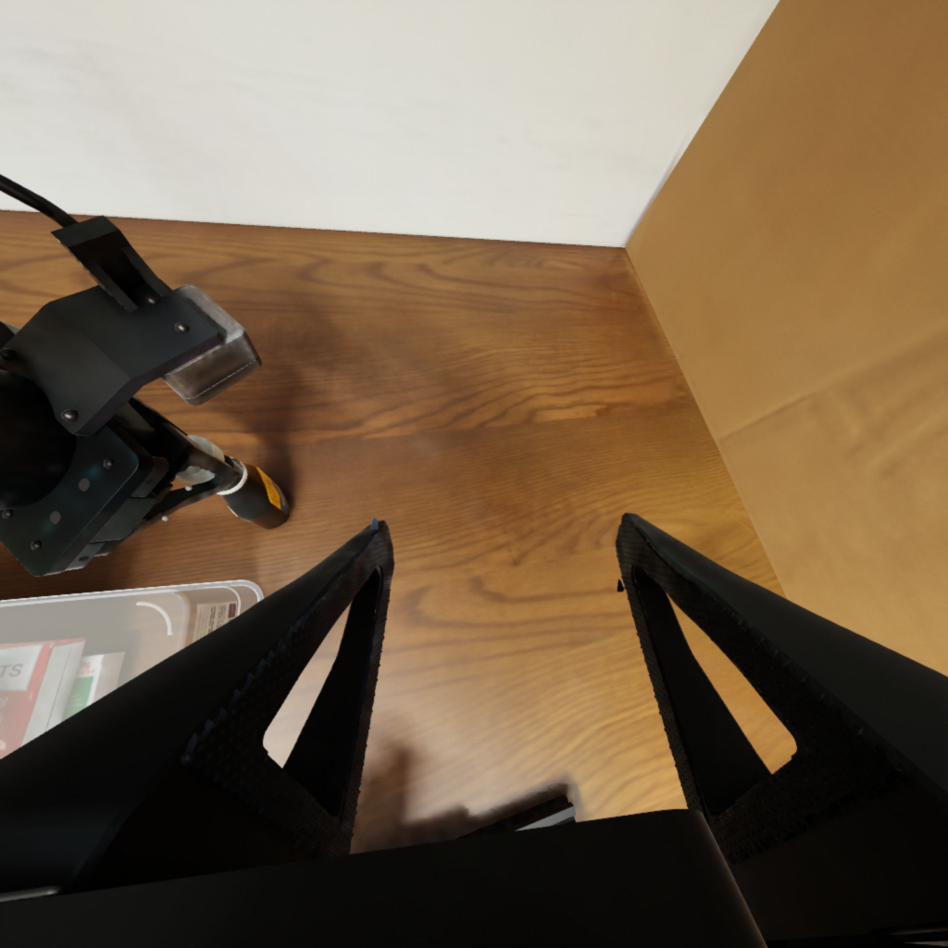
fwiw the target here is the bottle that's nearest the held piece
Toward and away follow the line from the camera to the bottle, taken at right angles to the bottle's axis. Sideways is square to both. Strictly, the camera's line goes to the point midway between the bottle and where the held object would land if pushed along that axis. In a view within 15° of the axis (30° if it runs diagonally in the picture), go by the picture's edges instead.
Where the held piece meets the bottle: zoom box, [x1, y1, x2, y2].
[140, 420, 250, 530]
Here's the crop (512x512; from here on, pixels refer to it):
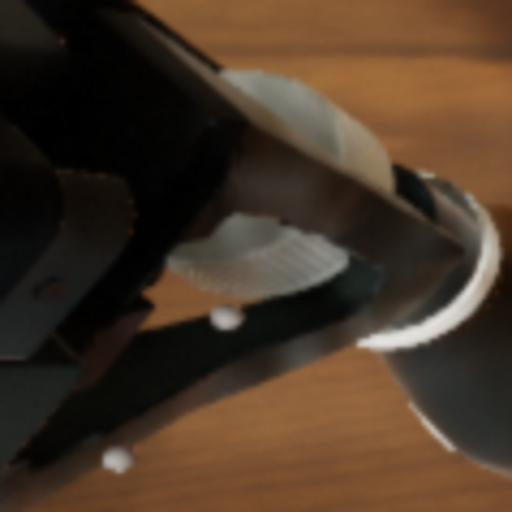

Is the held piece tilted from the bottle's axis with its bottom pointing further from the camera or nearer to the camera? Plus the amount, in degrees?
1 deg nearer

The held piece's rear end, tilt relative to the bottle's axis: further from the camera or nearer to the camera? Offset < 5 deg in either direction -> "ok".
ok
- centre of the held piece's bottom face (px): [277, 200]
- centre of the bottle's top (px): [347, 227]
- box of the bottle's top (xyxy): [255, 155, 437, 302]
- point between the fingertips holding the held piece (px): [351, 219]
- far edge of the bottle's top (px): [283, 184]
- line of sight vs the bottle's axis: 33 deg
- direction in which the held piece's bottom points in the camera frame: [-0.19, 0.34, 0.92]
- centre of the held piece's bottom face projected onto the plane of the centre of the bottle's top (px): [338, 240]
